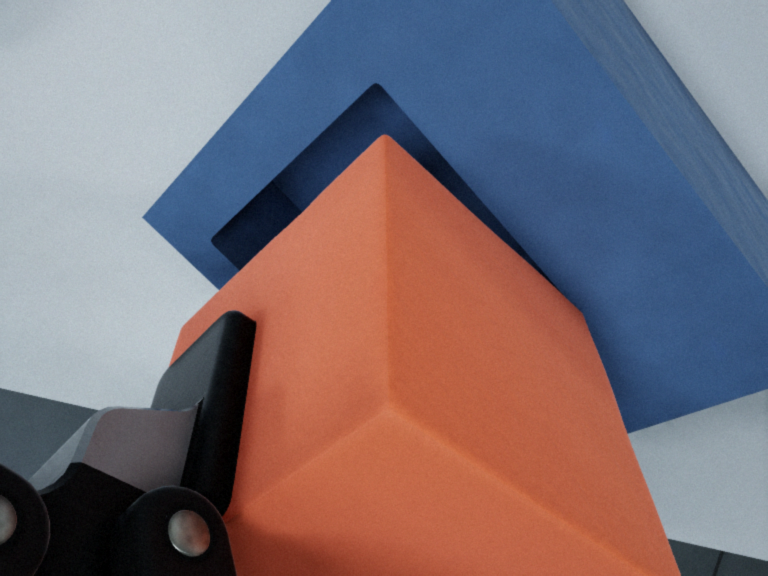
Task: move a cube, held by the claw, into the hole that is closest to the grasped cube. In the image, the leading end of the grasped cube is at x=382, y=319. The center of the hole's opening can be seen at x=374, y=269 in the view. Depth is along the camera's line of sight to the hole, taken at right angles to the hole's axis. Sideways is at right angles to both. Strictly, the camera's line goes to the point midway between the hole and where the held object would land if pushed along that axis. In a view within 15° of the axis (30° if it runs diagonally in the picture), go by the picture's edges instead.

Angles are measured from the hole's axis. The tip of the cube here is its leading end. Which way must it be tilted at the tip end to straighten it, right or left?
right
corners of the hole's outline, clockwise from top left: x=208, y=240, x=376, y=80, x=570, y=303, x=373, y=399
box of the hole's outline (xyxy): [208, 80, 570, 399]
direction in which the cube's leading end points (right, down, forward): [-0.02, -0.62, 0.79]
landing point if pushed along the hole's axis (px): x=402, y=282
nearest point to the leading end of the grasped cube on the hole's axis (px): x=352, y=305
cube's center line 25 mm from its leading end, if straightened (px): x=337, y=403
